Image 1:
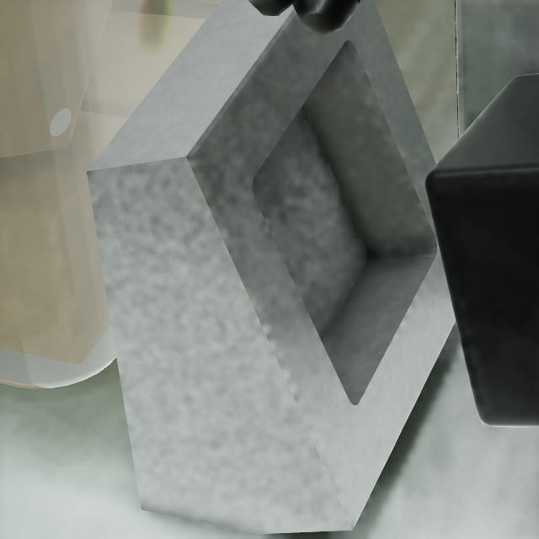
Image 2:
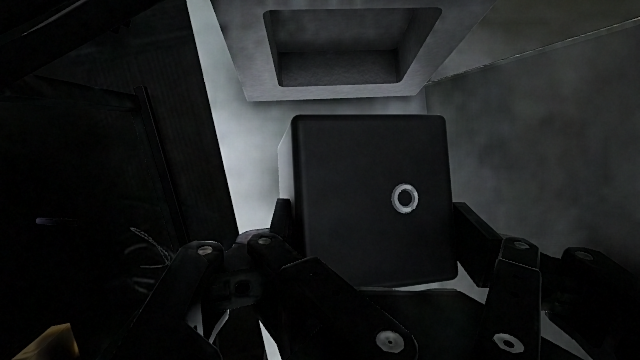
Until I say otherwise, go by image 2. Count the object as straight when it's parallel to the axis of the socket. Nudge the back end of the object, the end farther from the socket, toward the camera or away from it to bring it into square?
Toward the camera
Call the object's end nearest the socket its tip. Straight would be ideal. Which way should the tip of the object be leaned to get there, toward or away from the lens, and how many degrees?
Away from the lens, 4.5°
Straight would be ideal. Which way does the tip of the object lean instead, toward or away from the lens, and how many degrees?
Toward the lens, 4.5°
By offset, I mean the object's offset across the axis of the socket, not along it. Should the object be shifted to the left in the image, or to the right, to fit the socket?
It should be shifted to the right.
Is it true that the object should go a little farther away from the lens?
No
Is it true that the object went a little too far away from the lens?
Yes
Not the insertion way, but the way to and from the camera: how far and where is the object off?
14.6 mm too far from the camera
